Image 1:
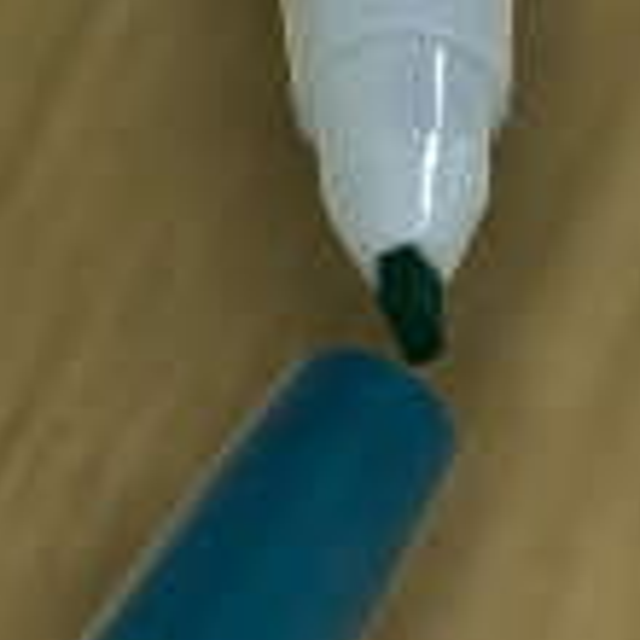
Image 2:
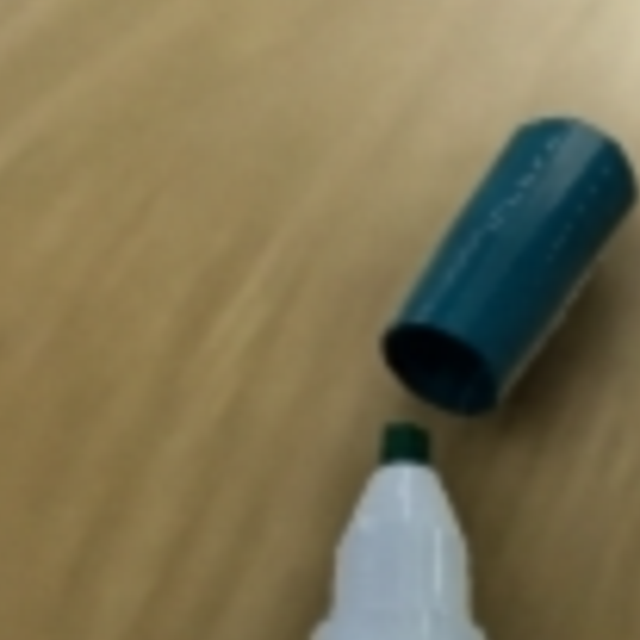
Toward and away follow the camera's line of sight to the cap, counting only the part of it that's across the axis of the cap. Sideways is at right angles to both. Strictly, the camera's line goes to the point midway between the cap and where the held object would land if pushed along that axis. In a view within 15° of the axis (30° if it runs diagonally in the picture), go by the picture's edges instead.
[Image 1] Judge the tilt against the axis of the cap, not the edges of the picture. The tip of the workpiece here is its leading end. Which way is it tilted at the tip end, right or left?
right
